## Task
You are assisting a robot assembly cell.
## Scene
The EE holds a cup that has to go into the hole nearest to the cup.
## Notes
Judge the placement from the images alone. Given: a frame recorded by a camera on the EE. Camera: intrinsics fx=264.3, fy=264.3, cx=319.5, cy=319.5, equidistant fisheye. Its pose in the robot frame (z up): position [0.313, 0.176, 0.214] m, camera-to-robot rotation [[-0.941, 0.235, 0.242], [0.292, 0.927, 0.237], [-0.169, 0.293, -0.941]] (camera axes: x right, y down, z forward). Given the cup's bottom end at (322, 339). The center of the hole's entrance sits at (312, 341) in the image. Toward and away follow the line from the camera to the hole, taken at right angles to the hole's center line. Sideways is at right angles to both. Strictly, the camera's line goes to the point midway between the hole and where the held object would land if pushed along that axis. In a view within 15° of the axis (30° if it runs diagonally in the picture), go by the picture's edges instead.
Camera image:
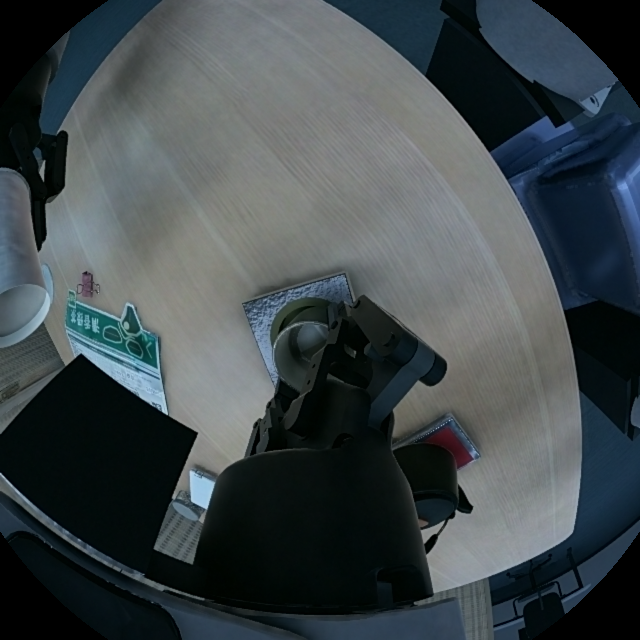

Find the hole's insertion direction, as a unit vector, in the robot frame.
[0.00, 0.00, -1.00]

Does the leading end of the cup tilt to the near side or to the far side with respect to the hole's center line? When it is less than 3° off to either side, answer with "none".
none

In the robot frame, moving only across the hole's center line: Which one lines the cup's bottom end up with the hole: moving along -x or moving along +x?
+x

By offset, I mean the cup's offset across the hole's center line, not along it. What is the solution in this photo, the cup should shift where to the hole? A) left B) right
A

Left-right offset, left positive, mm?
-7 mm

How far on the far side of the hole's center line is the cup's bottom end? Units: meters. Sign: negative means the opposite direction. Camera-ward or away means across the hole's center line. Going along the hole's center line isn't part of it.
-0.006

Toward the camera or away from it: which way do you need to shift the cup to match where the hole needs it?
Away

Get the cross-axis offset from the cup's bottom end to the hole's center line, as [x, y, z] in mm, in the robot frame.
[8.9, -0.1, 0.0]

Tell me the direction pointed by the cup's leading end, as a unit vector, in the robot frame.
[-0.02, -0.01, -1.00]
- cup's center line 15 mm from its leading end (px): (318, 347)
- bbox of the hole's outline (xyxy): [278, 306, 348, 372]
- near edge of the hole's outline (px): (327, 309)
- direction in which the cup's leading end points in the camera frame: [0.18, -0.30, 0.93]
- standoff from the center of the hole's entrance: 0.002 m
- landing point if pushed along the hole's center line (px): (322, 338)
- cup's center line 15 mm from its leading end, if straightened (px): (319, 347)
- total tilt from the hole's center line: 1°
